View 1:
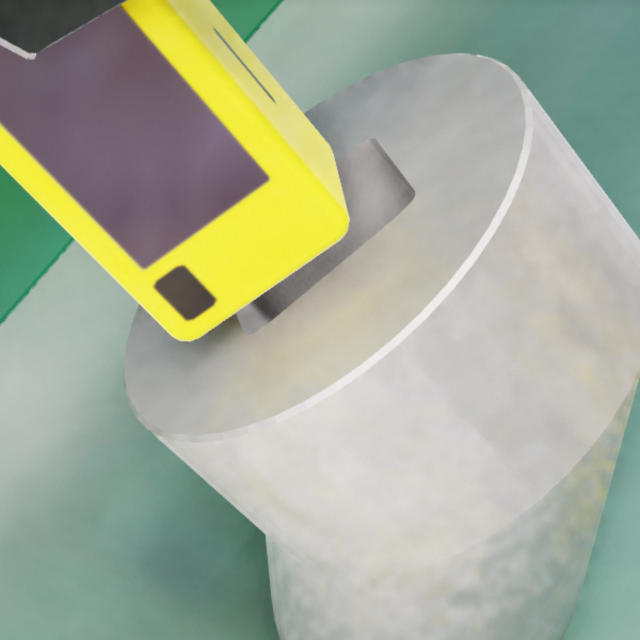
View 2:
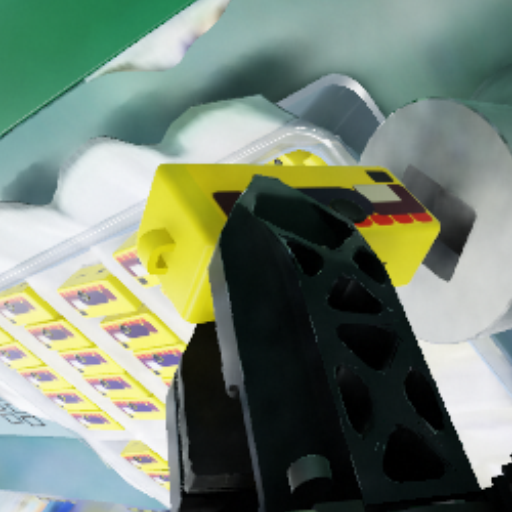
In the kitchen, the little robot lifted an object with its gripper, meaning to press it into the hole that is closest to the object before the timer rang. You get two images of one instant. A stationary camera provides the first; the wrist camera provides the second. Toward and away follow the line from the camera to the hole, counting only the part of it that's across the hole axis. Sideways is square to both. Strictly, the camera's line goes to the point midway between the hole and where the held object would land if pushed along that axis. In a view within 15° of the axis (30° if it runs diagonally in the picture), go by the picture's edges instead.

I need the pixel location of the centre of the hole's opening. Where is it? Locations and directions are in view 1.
(312, 233)

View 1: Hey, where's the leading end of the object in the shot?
(264, 251)

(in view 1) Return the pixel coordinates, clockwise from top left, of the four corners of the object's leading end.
(181, 268), (338, 156), (358, 233), (185, 352)

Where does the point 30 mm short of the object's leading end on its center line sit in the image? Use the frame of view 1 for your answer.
(100, 70)

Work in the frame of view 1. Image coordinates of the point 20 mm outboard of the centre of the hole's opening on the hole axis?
(209, 121)

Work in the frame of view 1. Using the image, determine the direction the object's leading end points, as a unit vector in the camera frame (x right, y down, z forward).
[0.58, 0.63, 0.52]

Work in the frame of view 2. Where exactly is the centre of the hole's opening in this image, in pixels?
(428, 222)

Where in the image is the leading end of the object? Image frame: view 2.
(399, 225)

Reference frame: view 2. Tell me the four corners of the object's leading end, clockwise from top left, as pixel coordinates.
(386, 164), (446, 225), (411, 286), (357, 224)

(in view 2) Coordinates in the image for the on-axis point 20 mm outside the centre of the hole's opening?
(368, 227)

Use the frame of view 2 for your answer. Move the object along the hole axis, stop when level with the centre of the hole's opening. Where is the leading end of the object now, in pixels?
(410, 224)

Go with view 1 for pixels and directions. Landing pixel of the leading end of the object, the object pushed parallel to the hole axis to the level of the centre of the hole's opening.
(284, 273)

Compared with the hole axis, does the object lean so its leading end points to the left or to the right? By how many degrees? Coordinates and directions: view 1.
left, 1°

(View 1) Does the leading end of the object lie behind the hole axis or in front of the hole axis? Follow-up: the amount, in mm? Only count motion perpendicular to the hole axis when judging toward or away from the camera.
in front, 2.8 mm

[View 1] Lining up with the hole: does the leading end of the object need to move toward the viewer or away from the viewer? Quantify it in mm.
away, 2.8 mm

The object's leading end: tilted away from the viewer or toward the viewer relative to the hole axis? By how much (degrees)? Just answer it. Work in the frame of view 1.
toward, 1°

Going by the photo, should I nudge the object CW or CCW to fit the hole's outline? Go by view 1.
Nudge it 9° CCW.

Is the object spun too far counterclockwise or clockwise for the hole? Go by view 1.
Clockwise

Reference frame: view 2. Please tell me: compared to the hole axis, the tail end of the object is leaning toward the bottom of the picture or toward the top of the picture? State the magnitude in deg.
0°
